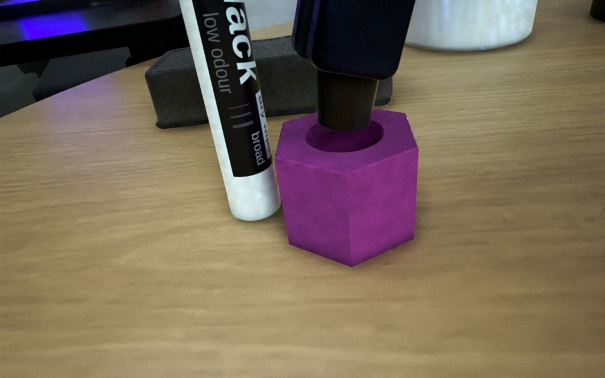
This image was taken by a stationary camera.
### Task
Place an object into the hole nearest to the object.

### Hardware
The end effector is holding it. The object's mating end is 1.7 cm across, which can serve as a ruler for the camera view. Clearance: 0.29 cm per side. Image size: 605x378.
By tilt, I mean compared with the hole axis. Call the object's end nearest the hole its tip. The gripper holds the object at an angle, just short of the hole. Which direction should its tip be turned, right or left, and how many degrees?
Right, 9 degrees

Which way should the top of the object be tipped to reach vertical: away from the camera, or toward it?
toward

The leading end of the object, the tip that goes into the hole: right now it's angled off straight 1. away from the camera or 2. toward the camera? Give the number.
2
